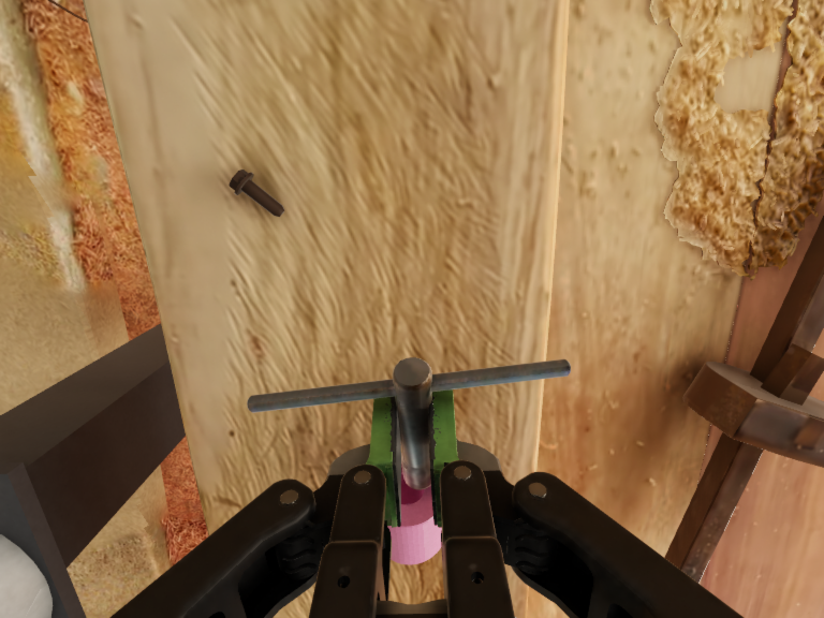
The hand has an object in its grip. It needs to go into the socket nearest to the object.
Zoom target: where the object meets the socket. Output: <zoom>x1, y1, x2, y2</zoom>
<zoom>340, 350, 500, 510</zoom>
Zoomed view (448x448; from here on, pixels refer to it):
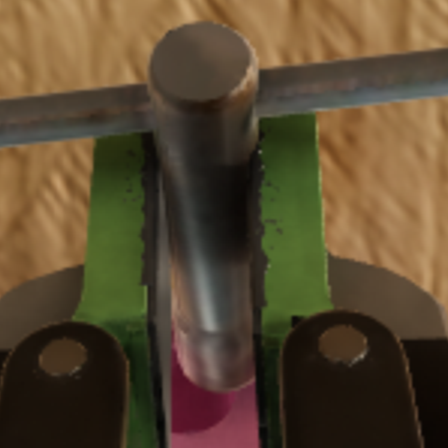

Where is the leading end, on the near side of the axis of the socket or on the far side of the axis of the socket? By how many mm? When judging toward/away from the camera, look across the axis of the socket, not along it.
Far side, 4.4 mm

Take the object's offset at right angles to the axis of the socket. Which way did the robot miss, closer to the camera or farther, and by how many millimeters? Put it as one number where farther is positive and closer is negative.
+4.4 mm

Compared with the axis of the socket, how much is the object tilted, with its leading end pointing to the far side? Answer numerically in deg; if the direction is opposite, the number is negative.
12

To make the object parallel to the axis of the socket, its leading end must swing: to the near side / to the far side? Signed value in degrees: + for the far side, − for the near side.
-12

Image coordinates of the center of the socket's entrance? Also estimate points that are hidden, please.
[187, 389]

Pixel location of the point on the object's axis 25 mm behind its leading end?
[217, 275]

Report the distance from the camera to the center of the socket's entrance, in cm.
20.4 cm

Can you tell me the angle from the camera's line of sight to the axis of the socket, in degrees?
34 degrees

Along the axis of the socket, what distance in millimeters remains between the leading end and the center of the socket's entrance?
3.0 mm

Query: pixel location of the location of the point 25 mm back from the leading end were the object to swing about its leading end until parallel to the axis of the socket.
[216, 244]

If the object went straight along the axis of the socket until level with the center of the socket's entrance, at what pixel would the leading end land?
[223, 361]

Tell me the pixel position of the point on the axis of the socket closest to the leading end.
[186, 377]
